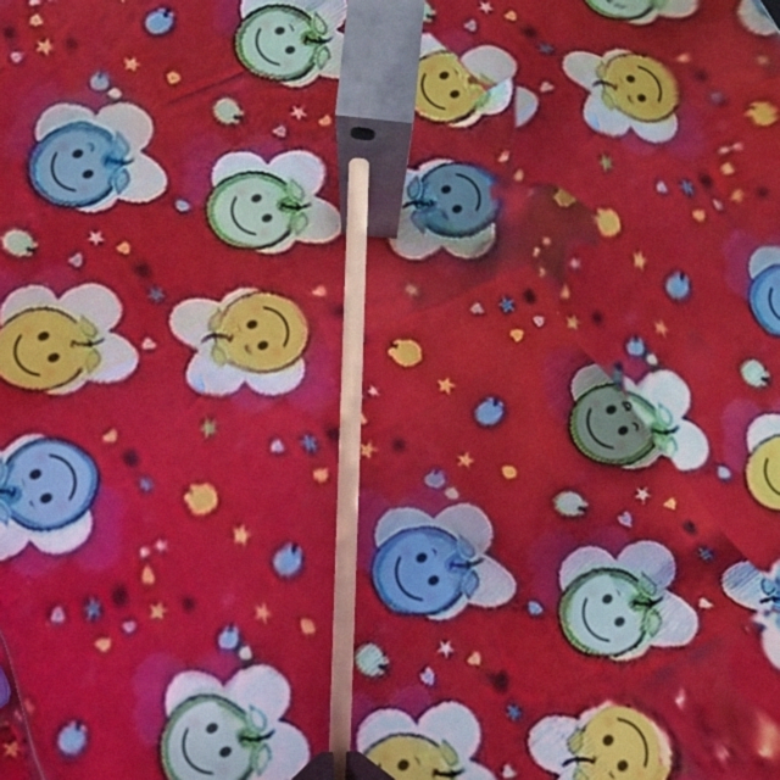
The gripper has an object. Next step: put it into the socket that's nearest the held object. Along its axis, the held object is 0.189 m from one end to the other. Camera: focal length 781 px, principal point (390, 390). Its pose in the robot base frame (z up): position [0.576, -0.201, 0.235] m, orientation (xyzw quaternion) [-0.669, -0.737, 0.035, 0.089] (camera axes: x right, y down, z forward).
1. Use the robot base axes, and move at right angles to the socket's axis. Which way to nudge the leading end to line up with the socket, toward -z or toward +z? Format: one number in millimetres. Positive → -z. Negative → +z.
-2

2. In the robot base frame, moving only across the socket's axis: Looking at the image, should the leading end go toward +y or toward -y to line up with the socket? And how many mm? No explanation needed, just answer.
0 mm

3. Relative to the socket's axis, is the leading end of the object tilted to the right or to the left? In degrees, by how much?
4° left

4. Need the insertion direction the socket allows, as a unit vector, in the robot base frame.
[-1.00, 0.00, 0.00]

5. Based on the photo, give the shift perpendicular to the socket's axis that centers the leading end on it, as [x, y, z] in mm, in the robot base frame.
[0.0, 0.2, 2.4]

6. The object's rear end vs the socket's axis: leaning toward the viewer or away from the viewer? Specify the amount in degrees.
0°

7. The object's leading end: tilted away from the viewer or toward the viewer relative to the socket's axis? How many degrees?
0°

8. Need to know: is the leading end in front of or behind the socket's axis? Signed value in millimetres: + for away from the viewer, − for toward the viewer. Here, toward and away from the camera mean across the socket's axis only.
2

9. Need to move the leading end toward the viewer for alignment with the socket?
Yes
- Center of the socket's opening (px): (362, 133)
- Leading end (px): (359, 161)
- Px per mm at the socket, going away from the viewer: 2.1
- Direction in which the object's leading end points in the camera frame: [0.02, -0.98, 0.18]

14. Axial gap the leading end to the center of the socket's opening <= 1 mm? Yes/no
No
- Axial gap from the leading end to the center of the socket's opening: 6 mm
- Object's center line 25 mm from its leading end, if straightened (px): (348, 262)
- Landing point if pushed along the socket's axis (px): (361, 138)
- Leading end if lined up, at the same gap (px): (360, 157)
